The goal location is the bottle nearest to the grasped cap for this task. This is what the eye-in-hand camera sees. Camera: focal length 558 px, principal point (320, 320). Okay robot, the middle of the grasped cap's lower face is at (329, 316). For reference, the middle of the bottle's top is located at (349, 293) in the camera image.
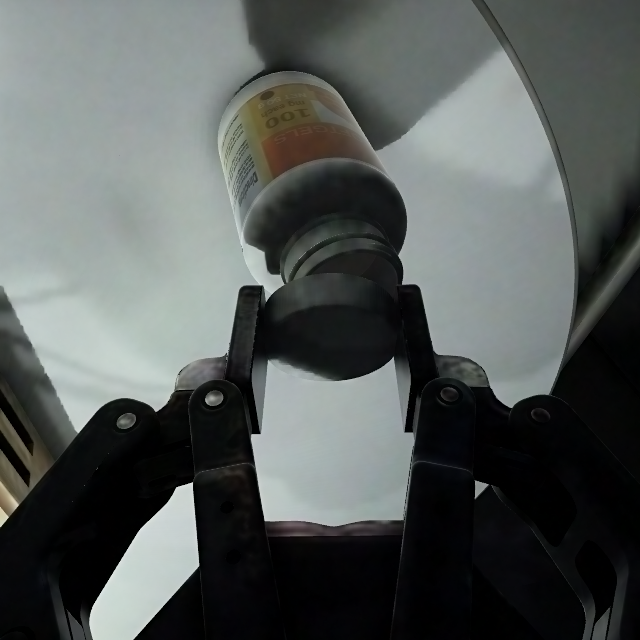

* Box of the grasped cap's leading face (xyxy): [262, 272, 396, 353]
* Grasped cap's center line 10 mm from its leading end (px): (330, 344)
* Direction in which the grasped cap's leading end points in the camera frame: [-0.02, -0.80, 0.60]
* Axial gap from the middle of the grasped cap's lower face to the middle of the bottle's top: 5.6 mm
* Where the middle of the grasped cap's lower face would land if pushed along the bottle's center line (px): (325, 304)
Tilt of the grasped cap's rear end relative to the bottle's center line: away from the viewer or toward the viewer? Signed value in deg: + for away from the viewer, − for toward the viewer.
+3
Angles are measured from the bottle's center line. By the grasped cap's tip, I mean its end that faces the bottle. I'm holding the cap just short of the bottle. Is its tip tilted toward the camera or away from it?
Toward the camera.
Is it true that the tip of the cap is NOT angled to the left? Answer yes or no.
yes
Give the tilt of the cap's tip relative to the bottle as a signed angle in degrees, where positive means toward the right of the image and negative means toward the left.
+14°
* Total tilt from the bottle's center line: 15 degrees
